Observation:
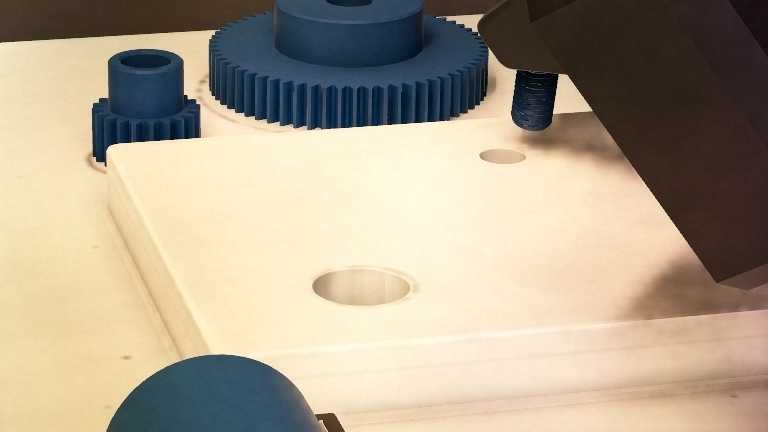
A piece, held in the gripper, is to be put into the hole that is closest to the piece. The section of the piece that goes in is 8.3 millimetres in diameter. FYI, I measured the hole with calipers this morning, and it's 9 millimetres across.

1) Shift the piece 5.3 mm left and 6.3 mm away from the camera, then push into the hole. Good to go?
Not yet. That move goes the wrong way. Swing the piece's back end 4° left and 18° away from the camera, pivoting on its bottom. Move the piece 5.3 mm left and 6.3 mm towards the camera. Then guide it straight in.
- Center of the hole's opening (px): (502, 155)
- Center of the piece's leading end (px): (531, 118)
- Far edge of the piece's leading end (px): (532, 105)
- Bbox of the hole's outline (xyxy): [479, 147, 525, 163]
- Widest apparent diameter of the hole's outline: 46 px
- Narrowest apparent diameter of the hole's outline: 15 px
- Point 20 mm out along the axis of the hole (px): (506, 58)
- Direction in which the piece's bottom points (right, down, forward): [-0.08, 0.78, 0.63]
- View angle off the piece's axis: 54°
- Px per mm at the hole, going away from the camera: 1.7
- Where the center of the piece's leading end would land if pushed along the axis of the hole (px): (530, 146)
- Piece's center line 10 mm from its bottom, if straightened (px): (533, 70)
